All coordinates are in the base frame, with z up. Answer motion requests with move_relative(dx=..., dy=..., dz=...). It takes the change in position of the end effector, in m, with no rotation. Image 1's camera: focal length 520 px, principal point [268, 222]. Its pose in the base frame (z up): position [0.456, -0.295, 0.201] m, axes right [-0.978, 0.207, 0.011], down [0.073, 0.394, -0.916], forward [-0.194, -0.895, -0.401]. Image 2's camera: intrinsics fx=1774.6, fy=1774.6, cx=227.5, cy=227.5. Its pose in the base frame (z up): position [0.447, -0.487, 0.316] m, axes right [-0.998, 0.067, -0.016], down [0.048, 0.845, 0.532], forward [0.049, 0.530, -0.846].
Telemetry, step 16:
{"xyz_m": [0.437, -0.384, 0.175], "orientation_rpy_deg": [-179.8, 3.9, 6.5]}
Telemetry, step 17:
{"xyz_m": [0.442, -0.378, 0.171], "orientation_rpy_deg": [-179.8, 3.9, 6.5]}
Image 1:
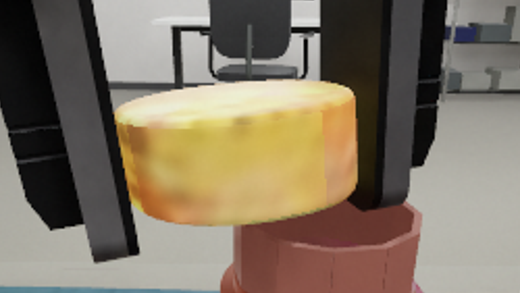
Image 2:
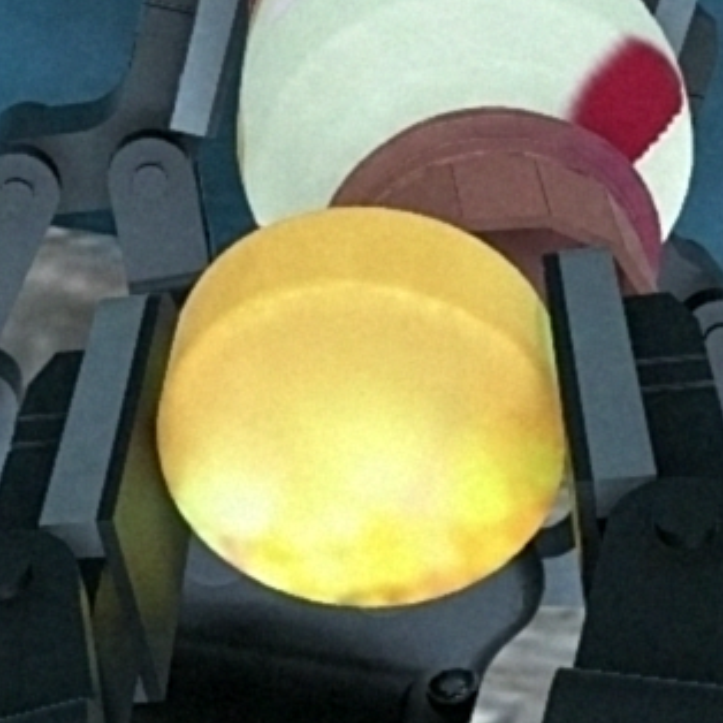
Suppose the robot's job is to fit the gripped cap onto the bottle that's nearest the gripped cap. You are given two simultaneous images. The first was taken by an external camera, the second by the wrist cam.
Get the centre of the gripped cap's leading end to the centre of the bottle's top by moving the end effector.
move_relative(dx=-0.014, dy=0.003, dz=-0.004)
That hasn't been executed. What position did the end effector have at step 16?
[0.437, -0.384, 0.175]
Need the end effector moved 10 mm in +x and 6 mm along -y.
move_relative(dx=0.010, dy=-0.006, dz=0.000)
